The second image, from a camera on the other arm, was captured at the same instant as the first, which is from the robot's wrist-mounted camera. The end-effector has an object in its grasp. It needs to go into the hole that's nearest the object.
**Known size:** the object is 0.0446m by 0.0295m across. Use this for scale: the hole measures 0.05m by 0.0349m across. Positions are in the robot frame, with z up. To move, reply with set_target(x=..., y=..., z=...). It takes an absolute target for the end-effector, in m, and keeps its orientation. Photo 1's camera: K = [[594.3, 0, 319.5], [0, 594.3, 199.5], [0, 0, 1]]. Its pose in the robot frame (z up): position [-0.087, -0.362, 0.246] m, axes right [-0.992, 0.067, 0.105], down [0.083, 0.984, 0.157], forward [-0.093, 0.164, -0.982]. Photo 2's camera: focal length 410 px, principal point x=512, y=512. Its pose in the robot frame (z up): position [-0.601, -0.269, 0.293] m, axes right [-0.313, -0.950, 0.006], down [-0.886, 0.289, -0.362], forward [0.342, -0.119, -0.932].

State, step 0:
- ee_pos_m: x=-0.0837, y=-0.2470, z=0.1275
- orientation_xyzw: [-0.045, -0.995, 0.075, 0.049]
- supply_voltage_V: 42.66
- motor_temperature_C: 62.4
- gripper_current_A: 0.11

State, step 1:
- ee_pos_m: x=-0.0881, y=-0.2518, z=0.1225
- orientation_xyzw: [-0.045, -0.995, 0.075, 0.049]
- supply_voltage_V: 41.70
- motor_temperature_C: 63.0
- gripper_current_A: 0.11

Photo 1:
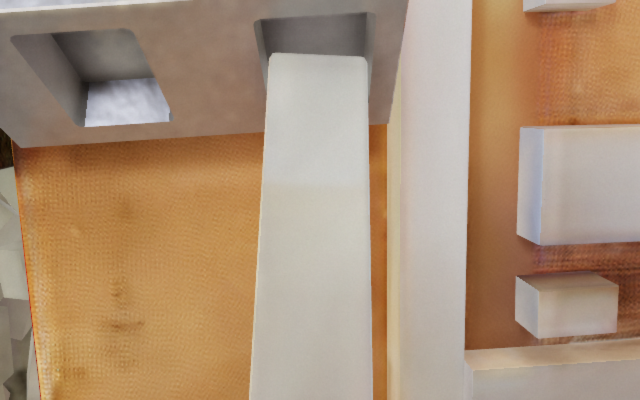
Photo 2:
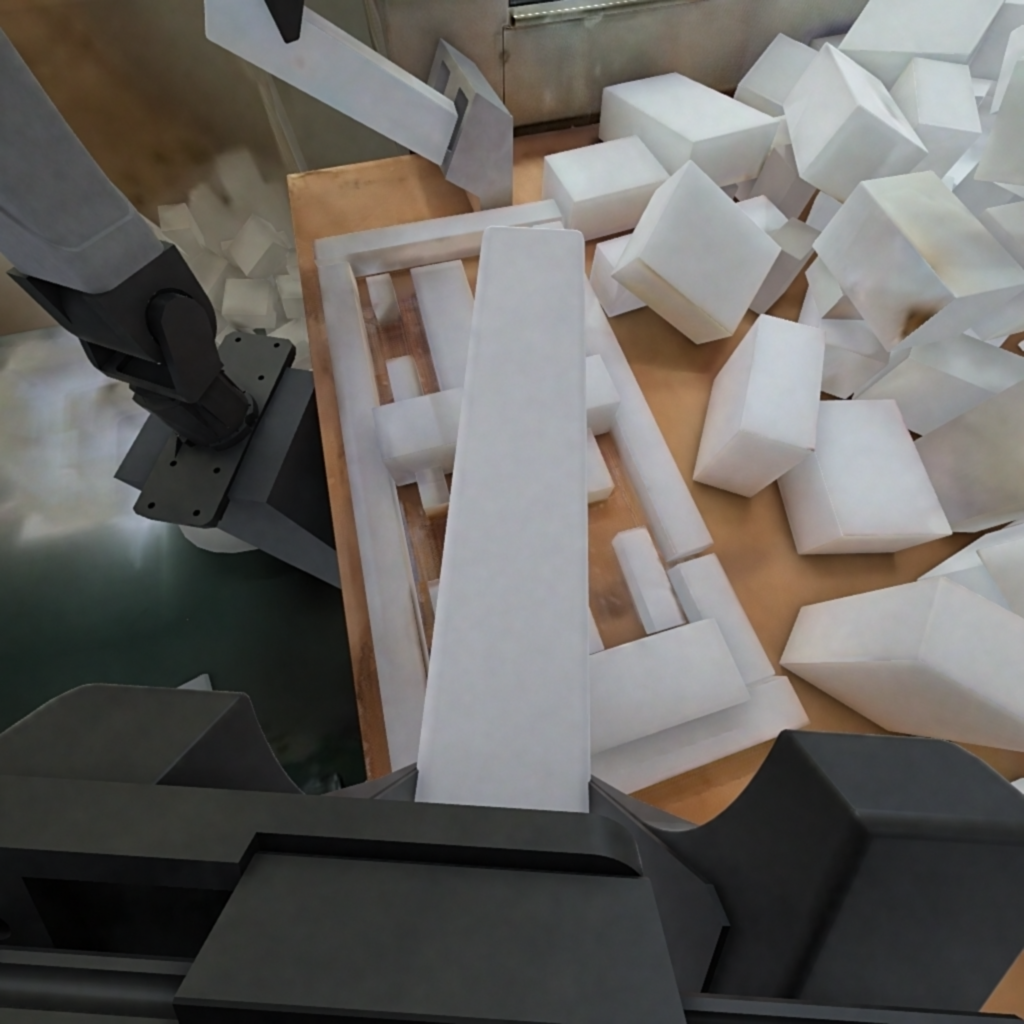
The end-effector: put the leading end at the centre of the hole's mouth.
set_target(x=-0.0884, y=-0.2589, z=0.1303)
